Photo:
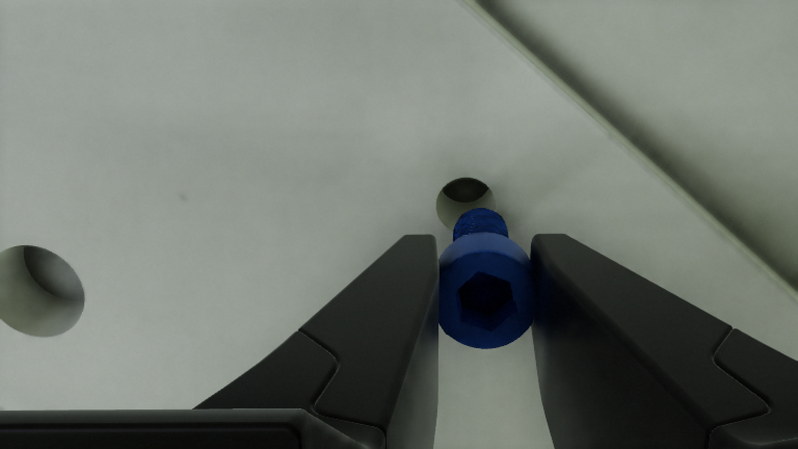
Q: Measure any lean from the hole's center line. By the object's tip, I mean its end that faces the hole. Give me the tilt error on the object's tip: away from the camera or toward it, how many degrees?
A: Away from the camera, 5°

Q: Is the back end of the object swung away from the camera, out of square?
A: No

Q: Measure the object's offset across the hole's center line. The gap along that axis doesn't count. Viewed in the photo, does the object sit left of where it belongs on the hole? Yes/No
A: No

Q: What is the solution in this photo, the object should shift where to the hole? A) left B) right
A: A

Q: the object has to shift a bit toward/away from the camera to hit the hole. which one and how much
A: toward, 3.5 mm

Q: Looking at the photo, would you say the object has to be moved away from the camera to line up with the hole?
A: No

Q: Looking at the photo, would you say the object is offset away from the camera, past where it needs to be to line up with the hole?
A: Yes
